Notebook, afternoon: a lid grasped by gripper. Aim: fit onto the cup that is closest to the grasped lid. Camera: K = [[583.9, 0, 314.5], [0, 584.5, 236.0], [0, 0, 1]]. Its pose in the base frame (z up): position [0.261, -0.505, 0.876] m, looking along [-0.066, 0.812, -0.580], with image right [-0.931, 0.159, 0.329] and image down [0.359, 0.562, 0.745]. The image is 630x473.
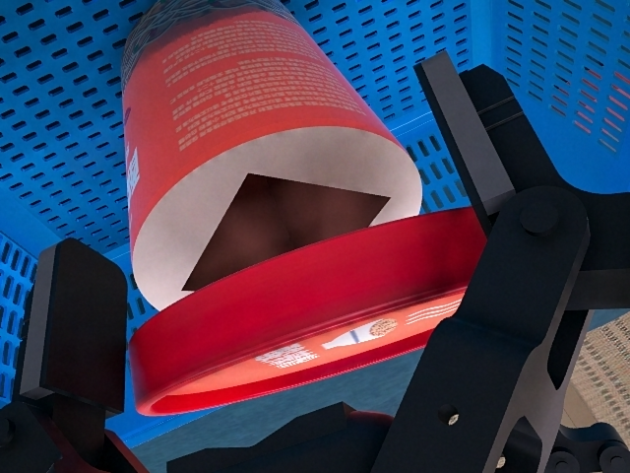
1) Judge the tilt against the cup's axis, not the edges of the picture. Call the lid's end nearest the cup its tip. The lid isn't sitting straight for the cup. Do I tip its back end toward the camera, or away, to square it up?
Toward
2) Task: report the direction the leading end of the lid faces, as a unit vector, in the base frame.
[-0.08, -0.32, -0.94]
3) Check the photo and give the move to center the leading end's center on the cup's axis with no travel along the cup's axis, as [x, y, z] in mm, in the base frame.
[8.7, 31.0, 0.0]
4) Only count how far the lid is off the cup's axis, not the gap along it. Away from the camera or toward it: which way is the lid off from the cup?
toward
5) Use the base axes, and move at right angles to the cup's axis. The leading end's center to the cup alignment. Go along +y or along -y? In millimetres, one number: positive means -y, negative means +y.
-31.0
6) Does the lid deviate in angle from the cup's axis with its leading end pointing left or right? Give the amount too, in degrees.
Right, 5.7°
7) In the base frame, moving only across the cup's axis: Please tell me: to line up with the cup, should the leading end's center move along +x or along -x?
+x
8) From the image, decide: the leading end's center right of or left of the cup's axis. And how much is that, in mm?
Right, 10.2 mm
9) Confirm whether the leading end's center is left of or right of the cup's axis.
Right
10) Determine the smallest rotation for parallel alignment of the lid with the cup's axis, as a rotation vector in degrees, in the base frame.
[19, -5, 0]
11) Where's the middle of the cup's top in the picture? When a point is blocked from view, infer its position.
[286, 244]
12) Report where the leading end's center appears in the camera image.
[342, 295]
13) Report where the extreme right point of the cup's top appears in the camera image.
[423, 186]
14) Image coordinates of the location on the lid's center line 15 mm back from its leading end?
[358, 347]
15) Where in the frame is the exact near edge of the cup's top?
[240, 143]
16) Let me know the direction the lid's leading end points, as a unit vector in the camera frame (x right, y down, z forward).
[-0.28, -0.91, 0.30]
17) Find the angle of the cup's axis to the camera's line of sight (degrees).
54.1°
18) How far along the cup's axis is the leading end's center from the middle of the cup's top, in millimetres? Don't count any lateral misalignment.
46.1 mm
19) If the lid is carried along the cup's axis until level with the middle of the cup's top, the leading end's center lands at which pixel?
[292, 182]
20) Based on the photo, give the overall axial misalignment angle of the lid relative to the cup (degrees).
19.2°
